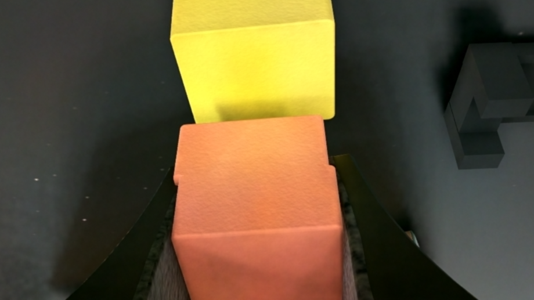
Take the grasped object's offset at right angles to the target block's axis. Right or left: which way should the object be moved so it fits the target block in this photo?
right
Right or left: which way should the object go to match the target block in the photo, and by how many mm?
Right, 1.1 mm
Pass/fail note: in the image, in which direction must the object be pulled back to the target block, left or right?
Right
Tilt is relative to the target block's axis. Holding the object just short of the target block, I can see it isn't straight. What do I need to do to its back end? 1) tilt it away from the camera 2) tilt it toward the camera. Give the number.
1
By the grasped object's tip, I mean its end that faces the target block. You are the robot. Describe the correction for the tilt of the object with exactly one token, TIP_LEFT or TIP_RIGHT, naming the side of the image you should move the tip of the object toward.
TIP_LEFT
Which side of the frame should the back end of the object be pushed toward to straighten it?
Right
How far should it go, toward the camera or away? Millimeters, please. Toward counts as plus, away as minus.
+20.1 mm
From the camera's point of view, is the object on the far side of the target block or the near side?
The far side
